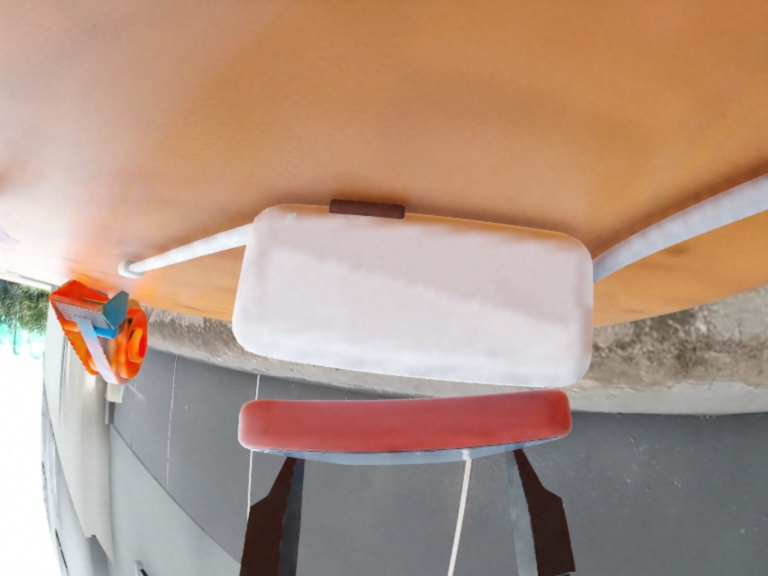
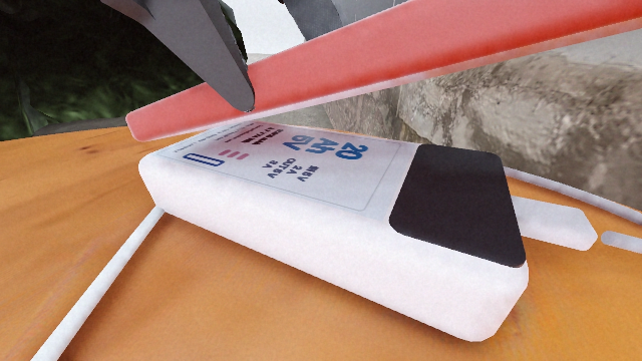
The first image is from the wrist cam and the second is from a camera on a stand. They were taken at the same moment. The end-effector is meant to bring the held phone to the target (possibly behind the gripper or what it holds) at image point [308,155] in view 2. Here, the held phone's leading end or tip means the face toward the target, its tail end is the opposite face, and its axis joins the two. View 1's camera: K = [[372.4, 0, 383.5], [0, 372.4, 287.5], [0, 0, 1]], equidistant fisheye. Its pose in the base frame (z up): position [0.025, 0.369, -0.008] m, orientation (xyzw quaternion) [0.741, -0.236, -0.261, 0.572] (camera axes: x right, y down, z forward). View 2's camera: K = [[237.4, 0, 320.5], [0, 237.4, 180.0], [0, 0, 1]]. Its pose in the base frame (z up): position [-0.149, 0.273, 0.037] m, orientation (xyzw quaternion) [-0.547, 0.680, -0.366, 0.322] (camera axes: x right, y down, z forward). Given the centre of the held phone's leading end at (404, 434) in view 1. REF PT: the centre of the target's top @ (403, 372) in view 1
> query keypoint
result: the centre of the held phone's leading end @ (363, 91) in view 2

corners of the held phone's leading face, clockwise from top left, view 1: (227, 395), (580, 381), (464, 443), (343, 447)
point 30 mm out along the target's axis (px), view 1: (394, 453)
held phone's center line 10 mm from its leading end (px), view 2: (359, 60)
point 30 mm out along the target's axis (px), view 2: (303, 80)
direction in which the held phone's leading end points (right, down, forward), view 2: [0.21, 0.94, 0.29]
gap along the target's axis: 26.5 mm
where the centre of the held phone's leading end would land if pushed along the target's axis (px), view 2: (360, 160)
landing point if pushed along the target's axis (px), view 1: (411, 373)
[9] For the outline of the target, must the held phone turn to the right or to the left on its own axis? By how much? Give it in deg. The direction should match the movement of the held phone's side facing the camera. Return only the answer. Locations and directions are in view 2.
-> 1° left
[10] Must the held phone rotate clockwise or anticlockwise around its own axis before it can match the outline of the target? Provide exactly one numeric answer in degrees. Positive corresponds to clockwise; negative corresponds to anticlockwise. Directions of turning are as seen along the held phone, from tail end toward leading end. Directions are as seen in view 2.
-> 1
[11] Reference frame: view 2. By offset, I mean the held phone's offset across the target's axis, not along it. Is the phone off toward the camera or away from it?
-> toward
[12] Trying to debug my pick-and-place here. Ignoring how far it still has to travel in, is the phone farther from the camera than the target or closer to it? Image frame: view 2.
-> Closer
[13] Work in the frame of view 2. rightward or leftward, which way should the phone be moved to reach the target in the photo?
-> leftward
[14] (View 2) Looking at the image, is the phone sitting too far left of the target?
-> No
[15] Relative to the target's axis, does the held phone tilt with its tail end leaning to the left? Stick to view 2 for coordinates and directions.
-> yes
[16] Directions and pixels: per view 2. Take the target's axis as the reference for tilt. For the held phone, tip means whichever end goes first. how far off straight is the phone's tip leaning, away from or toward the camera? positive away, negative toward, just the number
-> -14°
